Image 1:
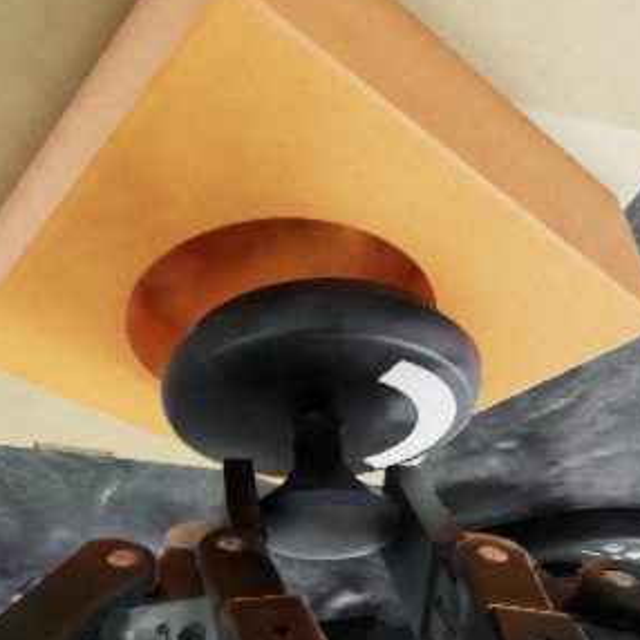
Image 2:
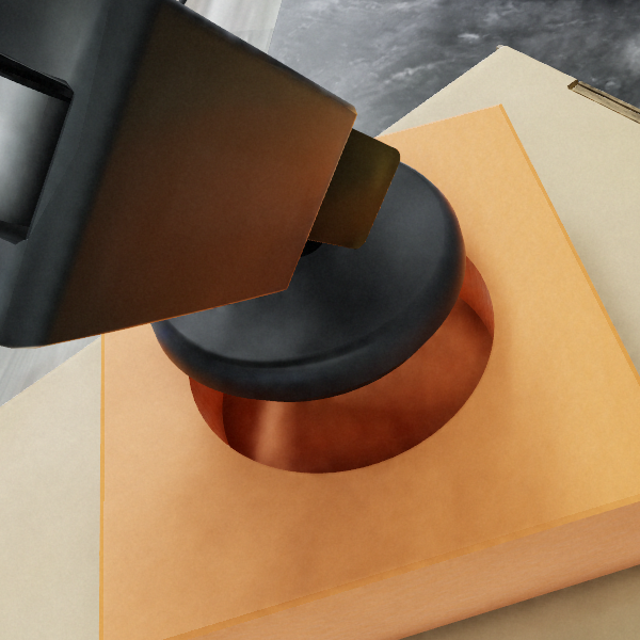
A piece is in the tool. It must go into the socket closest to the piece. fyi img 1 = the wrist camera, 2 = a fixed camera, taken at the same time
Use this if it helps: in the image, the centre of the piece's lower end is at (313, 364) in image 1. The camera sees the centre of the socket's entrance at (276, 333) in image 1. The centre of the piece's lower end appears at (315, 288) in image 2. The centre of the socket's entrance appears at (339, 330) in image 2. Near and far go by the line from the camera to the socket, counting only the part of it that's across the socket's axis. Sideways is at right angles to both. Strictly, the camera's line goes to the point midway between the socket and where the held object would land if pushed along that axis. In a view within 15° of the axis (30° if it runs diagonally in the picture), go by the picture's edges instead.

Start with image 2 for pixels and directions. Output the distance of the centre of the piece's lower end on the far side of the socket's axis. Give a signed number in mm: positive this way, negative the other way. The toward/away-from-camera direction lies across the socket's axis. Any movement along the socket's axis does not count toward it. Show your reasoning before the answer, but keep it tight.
Image 2: leading end at (315, 288), socket at (339, 330)
Image 1: leading end at (313, 364), socket at (276, 333)
Let g be the gap along the axis, d the offset away from image 2's camera, and s the offset to the right in image 2
s ≈ -1.7 mm
In image 2 it looks 12.0 mm out along the axis: 0.62 g + 0.79 d + 0.01 s = 12.0
In image 1 it looks 9.0 mm across the axis (right is positive): 0.82 d - 0.57 s = 9.0
Solving: g = 6.9 mm, d = 9.8 mm
So: 9.8
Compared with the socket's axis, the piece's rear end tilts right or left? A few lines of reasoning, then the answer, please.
Leading end at (315, 288)
10 mm back along its center line: (305, 259)
If it were straight, that would be at (304, 261)
The difference has a component of 1.7 px right
At about 4.26 px/mm, that's 1.7 / 4.26 = 0.4 mm
Its rear end leans asin(0.4 / 10) = 2° that way, so its leading end points left
So: Right
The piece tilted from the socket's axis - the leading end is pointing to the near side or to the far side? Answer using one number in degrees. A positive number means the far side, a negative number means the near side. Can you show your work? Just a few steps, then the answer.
If it were straight, the piece would be seen about 42° from end-on
It's seen about 45° from end-on
Its rear end leans 45 - 42 = 3° to the far side, so its leading end points to the near side
So: -3
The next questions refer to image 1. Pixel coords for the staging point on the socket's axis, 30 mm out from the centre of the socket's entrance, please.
(277, 436)
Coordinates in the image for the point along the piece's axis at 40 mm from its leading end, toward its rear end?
(323, 516)
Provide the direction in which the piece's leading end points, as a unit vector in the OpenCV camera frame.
[0.05, -0.86, 0.50]
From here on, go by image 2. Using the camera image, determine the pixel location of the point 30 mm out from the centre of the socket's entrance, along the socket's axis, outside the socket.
(308, 250)
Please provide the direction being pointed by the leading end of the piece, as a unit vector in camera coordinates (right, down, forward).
[0.09, 0.61, 0.78]
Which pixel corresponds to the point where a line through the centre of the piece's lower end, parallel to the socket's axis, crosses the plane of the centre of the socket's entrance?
(322, 305)
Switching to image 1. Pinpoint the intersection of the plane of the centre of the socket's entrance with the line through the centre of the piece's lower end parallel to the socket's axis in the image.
(312, 342)
